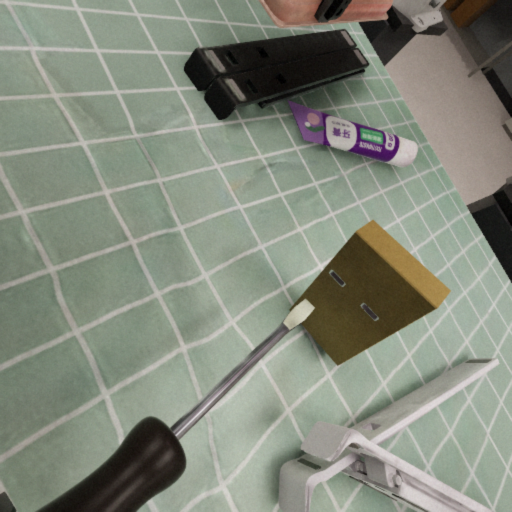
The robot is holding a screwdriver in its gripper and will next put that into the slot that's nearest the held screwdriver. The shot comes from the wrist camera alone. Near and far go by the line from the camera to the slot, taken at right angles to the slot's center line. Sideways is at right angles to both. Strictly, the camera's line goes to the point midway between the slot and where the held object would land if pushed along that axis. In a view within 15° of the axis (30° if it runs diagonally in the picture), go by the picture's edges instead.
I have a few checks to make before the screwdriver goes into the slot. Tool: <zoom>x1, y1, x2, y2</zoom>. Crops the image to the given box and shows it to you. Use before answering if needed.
<zoom>260, 270, 360, 370</zoom>
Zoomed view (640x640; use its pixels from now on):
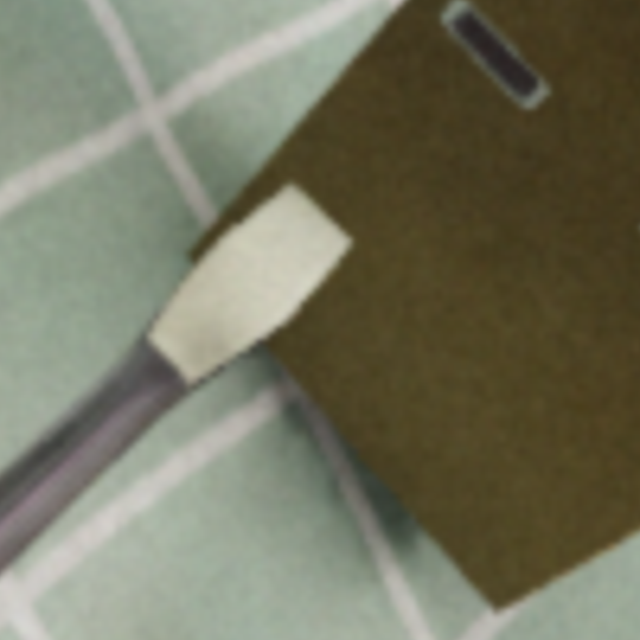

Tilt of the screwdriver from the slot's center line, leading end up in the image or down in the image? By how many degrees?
4° up

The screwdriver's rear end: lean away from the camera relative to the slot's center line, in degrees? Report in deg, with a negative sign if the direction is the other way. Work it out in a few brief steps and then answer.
If it were straight, the screwdriver would be seen about 53° from end-on
It's seen about 47° from end-on
Its rear end leans 53 - 47 = 6° towards the camera, so its leading end points away from the camera
Answer: -6

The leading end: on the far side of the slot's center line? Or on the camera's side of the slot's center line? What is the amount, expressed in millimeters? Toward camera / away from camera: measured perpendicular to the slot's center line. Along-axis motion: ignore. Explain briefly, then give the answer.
Leading end at (320, 214), slot at (494, 53)
Gap along the axis ≈ 27.3 mm
Pushed straight in, it lands at (489, 79)
Its miss has a component of 20.6 px away from the camera
Scale that way ≈ 7.0 px/mm
Offset = 20.6 / 7.0 = 2.9 mm
Answer: 2.9 mm to the far side

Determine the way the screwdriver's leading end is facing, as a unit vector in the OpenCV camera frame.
[0.64, -0.40, 0.66]

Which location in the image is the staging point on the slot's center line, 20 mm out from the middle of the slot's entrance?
(371, 149)

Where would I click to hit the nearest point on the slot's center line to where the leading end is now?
(323, 187)
